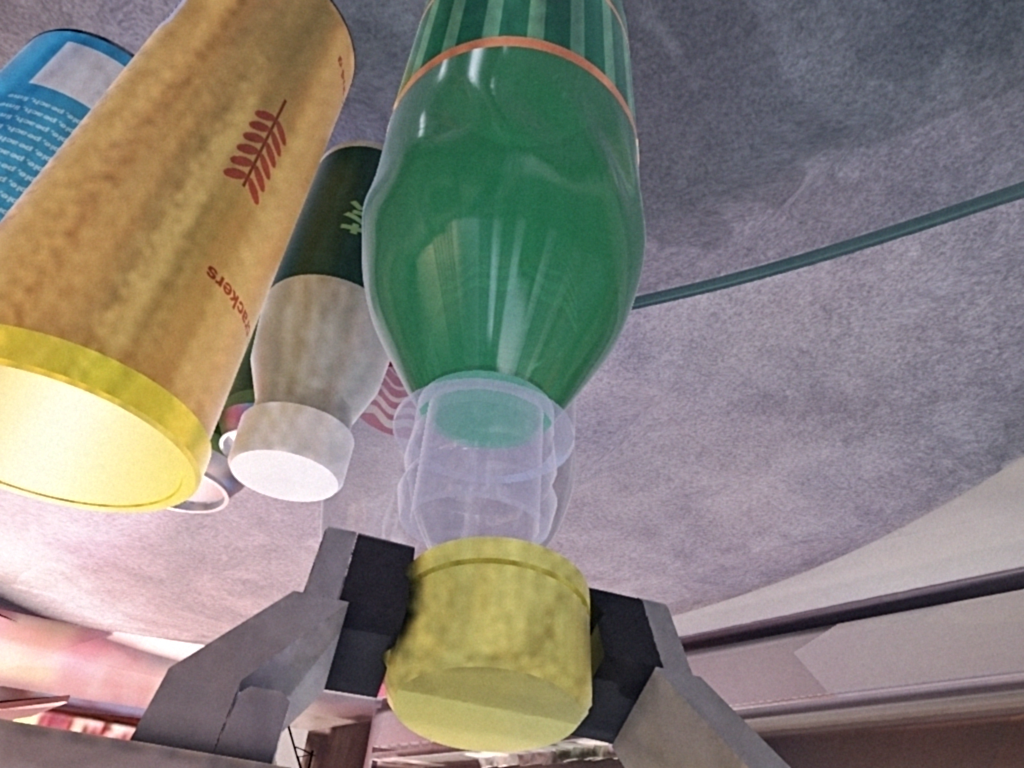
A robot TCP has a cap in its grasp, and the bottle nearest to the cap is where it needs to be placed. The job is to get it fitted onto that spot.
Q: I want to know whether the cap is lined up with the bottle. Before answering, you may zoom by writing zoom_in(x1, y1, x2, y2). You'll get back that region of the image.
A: zoom_in(280, 398, 650, 768)
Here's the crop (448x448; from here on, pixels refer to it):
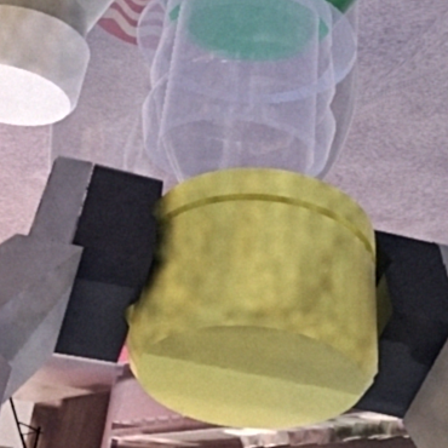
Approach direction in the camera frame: [0.06, -0.80, 0.60]

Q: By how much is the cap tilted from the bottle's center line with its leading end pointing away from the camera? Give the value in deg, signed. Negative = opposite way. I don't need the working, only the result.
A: 13.5
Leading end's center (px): (261, 238)
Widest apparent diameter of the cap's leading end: 226 px
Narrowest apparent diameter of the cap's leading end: 128 px
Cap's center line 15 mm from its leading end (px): (252, 345)
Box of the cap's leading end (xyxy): [148, 168, 374, 296]
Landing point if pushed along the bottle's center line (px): (265, 176)
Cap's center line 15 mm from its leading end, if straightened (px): (251, 355)
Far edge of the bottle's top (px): (233, 191)

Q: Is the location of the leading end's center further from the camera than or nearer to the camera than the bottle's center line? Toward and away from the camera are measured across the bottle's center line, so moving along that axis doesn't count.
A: Further
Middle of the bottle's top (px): (235, 155)
